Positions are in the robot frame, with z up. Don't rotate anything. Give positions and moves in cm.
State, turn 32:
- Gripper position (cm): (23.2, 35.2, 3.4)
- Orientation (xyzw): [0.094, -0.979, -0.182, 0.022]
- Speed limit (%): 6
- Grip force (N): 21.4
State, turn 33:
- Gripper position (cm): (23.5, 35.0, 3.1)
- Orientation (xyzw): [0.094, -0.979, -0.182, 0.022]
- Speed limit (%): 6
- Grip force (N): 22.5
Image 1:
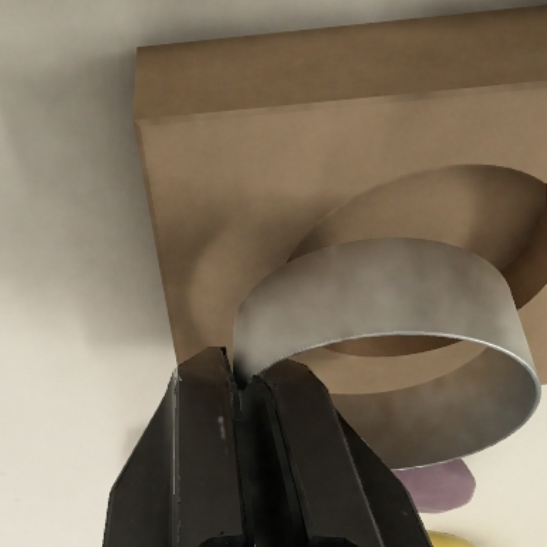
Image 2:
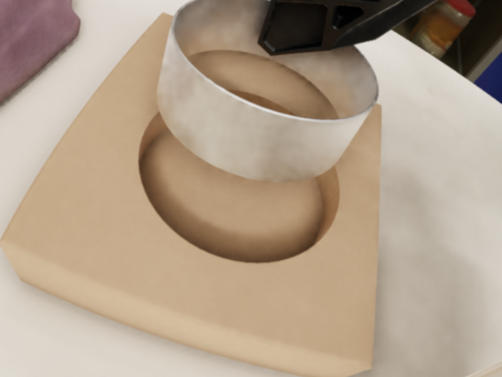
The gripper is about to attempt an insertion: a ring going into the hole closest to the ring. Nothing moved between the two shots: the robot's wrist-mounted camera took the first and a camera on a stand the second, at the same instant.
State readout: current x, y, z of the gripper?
(23.5, 35.0, 3.1)
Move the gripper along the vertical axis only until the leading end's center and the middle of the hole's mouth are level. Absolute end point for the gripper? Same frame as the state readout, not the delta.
(23.5, 35.0, 2.2)
